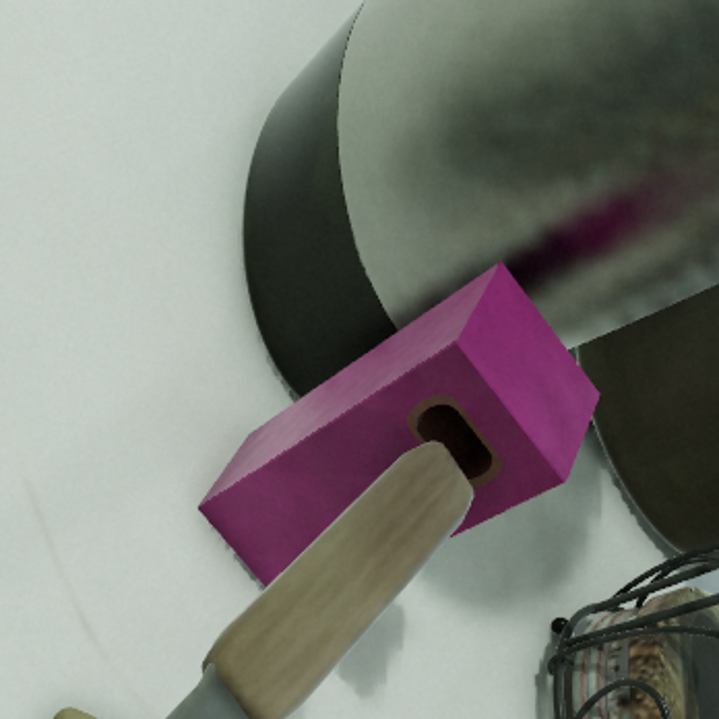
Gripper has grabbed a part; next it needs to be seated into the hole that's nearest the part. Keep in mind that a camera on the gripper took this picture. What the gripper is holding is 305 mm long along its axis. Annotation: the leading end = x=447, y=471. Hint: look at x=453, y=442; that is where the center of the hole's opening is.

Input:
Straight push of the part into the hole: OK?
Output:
Not yet. Swing the part's tail end 9.3 degrees right and 3.6 degrees to the far side, pivoting on its leading end. Move the part 1.6 mm left and 2.7 mm to the far side. Then push it straight in.
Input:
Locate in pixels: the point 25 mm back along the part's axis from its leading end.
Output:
x=400, y=520
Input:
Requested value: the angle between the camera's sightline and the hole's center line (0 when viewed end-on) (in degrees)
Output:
32.2
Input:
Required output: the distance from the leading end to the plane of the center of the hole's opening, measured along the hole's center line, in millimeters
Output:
15.6
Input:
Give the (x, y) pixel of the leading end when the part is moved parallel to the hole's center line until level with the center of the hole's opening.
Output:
x=465, y=435
